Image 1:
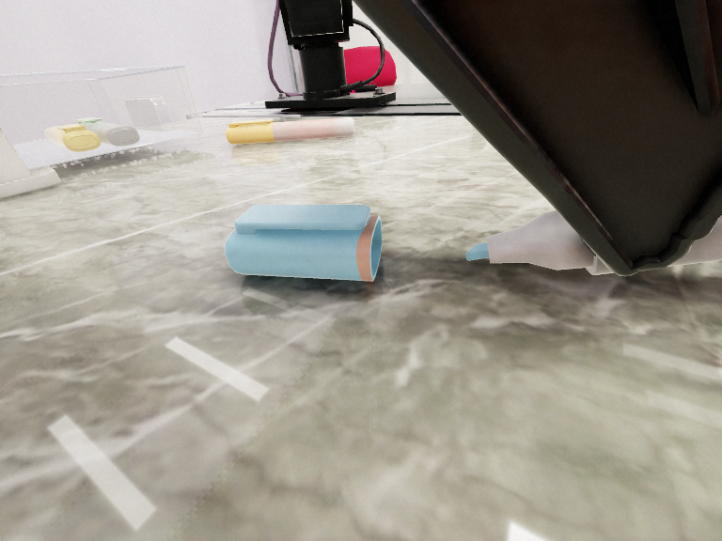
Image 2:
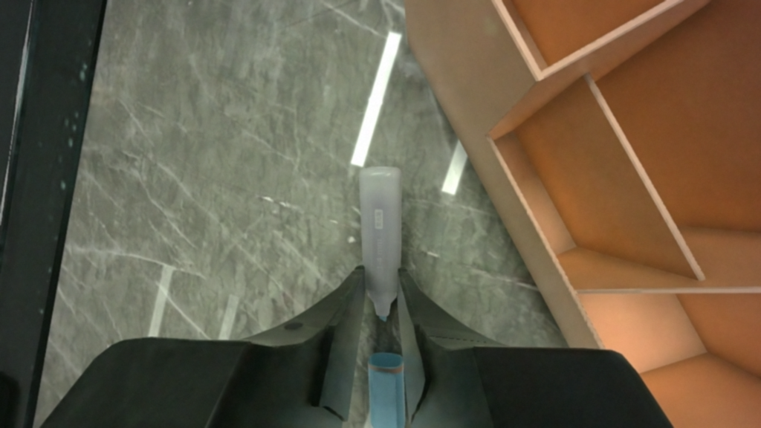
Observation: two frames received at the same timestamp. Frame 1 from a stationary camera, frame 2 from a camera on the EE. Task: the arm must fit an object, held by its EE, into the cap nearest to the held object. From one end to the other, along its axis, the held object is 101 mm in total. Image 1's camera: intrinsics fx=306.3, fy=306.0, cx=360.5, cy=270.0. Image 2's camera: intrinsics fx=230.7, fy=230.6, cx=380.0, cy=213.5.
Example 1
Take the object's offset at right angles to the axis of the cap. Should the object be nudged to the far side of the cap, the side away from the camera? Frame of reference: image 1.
No

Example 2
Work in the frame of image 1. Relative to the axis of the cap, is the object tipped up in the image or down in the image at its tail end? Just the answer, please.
Up

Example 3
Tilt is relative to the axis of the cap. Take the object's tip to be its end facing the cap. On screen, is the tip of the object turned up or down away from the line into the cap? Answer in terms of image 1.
down

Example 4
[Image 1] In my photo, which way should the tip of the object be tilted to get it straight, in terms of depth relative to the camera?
Toward the camera
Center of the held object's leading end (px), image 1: (465, 255)
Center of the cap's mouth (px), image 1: (376, 246)
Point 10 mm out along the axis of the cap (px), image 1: (410, 247)
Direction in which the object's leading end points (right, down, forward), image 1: [-0.91, 0.14, 0.39]
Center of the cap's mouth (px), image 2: (385, 360)
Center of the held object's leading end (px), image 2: (384, 320)
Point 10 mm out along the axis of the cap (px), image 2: (385, 345)
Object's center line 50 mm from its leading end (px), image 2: (383, 253)
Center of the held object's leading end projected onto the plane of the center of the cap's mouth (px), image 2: (385, 357)
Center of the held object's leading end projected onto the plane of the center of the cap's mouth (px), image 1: (377, 252)

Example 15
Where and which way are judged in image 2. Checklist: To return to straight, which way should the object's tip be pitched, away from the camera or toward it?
The tip should be pitched 16° toward the camera.

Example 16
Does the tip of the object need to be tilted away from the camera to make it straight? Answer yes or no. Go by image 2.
no

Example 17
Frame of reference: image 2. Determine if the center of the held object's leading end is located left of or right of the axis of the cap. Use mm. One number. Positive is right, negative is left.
-0.2

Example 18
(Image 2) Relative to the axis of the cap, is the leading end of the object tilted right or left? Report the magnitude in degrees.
Left, 1 degree
